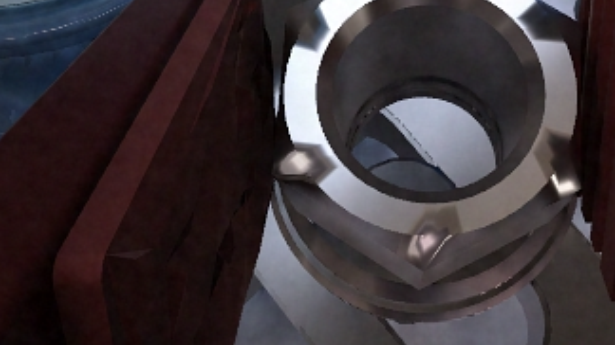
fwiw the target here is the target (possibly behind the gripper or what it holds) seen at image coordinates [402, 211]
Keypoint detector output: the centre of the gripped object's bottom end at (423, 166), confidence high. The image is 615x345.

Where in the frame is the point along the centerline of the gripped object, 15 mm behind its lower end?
(426, 126)
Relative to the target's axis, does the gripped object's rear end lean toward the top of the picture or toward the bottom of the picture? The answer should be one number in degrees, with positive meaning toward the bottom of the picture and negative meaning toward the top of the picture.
1
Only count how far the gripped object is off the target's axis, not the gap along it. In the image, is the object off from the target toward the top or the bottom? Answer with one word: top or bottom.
top
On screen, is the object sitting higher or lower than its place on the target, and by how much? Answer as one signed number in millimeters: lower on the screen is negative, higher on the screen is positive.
+2 mm
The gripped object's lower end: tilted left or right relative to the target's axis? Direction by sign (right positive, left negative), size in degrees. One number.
-1
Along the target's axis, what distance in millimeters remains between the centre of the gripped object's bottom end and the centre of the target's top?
Unclear when looking along the axis: about 11 to 22 mm. A side view would help.
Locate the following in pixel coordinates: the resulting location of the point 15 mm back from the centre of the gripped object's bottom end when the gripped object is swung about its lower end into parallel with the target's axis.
(424, 124)
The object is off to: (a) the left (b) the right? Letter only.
b
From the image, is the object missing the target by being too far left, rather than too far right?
No
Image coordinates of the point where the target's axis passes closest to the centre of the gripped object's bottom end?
(401, 188)
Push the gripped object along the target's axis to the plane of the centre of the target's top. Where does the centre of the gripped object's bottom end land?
(421, 192)
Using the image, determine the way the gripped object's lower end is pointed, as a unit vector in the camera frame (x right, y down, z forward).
[0.00, 0.27, 0.96]
